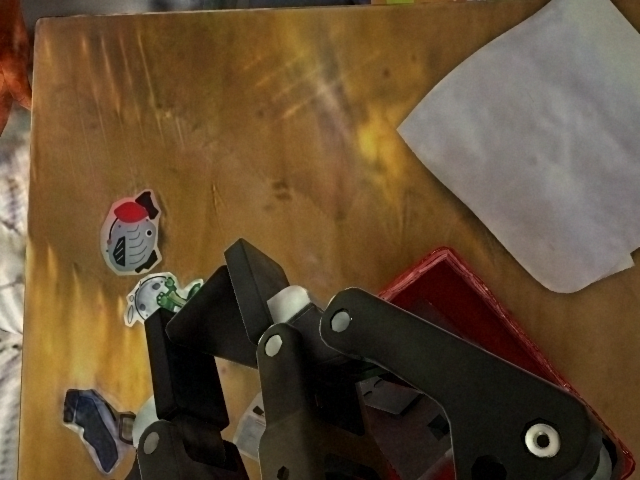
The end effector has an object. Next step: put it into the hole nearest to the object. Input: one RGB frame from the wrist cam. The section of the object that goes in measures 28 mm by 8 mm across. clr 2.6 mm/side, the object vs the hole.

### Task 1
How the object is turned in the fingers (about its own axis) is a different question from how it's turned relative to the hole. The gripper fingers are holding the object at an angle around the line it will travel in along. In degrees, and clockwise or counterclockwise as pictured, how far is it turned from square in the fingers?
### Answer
9 degrees, counterclockwise
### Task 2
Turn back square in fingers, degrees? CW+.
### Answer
+9°
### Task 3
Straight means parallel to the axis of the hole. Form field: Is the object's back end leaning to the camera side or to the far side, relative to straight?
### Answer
The back end leans 3° to the far side.
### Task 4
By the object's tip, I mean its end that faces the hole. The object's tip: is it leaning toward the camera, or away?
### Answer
toward
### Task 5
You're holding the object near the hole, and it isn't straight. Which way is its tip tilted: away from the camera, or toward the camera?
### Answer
toward
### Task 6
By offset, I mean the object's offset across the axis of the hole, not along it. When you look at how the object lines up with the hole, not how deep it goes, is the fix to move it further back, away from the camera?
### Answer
Yes
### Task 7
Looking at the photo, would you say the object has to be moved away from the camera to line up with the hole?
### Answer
Yes
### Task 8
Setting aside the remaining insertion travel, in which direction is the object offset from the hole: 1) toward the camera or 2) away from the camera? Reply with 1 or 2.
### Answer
1
